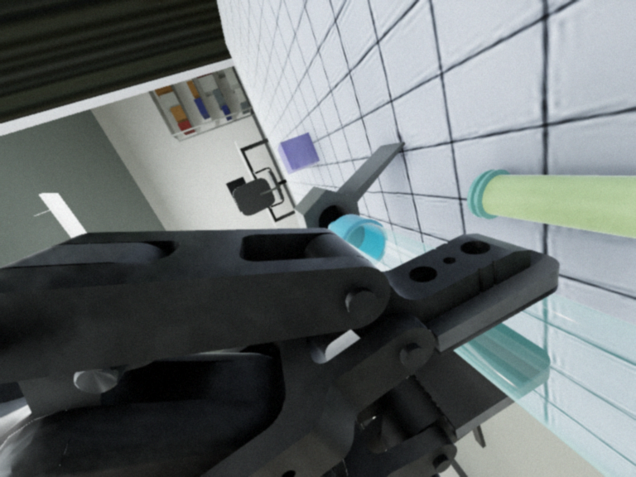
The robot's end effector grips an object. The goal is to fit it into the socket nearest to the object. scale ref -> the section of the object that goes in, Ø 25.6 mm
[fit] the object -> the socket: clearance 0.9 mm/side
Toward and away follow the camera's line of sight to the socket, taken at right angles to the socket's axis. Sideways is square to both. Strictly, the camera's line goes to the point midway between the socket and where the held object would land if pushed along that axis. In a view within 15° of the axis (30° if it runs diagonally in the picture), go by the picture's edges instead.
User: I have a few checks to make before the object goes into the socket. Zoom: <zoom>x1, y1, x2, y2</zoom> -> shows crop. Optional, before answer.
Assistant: <zoom>280, 170, 410, 300</zoom>
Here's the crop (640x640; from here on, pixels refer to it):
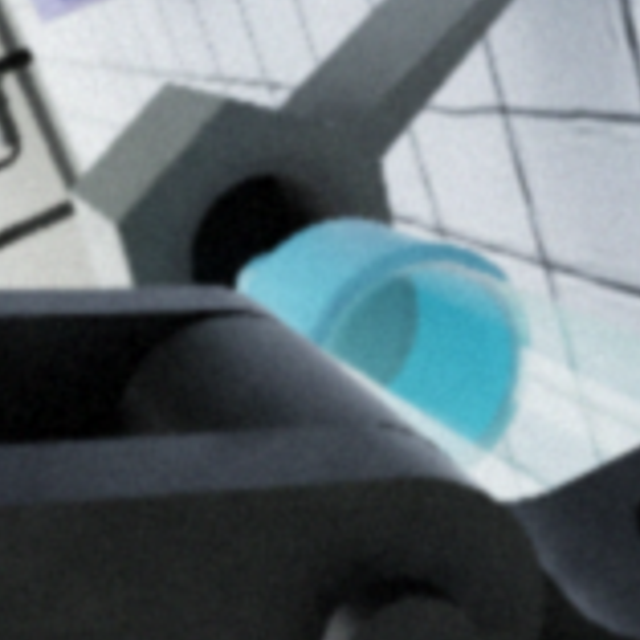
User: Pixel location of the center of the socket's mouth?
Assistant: [268, 256]
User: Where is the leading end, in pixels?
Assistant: [267, 286]
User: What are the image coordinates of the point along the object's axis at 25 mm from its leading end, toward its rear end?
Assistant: [336, 327]
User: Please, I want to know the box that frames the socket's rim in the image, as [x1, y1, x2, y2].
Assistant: [190, 173, 344, 335]
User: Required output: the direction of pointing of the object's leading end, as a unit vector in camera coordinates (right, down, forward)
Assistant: [-0.33, -0.27, 0.90]
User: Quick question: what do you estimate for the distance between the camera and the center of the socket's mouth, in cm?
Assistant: 18.3 cm
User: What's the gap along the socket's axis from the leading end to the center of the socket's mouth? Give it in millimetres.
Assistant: 4.1 mm
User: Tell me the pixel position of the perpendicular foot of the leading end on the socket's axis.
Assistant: [278, 261]
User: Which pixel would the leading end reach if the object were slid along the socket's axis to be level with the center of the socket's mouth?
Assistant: [258, 280]
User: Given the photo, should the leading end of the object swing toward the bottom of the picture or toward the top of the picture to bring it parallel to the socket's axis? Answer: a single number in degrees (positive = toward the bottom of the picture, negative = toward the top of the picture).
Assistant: -1
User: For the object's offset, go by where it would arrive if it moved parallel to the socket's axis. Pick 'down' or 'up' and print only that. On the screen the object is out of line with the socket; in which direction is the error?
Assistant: down
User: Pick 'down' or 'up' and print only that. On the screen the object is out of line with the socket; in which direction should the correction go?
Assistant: up
